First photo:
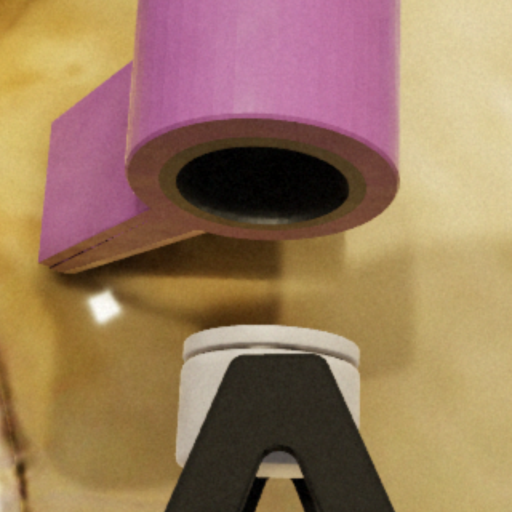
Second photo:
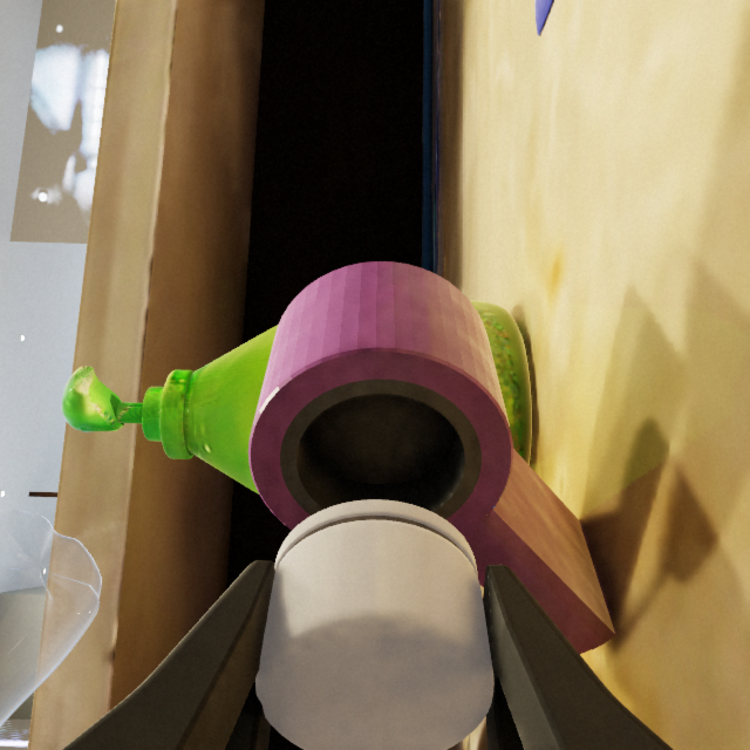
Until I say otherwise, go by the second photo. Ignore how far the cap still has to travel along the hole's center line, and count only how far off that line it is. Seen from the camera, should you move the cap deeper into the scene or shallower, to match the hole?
Deeper
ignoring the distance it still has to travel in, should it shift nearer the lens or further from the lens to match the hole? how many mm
further from the lens, 2.7 mm
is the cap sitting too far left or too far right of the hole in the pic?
too far left
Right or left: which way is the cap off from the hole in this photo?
It's off to the left.
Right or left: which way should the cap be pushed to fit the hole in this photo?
It should be pushed to the right.
